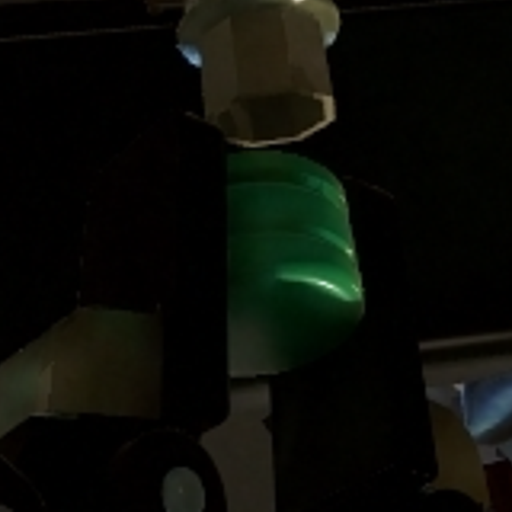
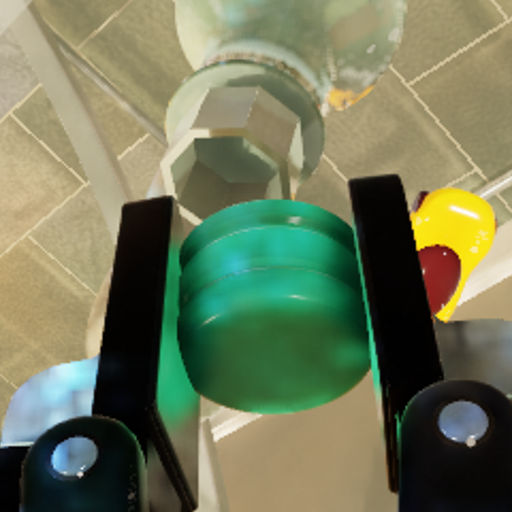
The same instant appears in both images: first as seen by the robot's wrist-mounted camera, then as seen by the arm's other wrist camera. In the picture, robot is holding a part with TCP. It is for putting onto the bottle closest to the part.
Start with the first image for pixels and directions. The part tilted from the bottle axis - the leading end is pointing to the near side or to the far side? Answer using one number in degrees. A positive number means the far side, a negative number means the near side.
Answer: 14

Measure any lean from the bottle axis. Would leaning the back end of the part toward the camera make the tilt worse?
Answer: Yes

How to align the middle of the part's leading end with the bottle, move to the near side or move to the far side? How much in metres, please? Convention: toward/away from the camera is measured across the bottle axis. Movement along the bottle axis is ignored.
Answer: far side, 0.0084 m

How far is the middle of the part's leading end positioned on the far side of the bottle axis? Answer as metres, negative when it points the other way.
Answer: -0.0084

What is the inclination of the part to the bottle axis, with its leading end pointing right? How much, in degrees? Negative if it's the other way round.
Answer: 0

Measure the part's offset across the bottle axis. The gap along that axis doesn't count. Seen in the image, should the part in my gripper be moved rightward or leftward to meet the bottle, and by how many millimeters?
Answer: Rightward, 4.6 mm

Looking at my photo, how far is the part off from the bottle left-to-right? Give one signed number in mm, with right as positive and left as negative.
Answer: -4.6 mm
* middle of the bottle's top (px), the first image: (271, 118)
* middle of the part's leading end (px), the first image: (250, 208)
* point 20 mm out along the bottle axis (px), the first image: (289, 251)
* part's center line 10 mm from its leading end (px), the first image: (257, 277)
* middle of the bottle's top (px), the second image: (226, 183)
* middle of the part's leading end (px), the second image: (271, 265)
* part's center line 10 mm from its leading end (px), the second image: (274, 322)
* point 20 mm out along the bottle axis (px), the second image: (197, 265)
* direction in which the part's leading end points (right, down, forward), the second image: [-0.04, -0.77, 0.64]
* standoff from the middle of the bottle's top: 0.0162 m
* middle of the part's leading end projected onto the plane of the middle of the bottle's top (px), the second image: (288, 199)
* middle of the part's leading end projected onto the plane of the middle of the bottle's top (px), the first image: (237, 98)

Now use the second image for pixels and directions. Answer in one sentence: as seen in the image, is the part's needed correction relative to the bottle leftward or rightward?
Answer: Its needed correction is leftward.
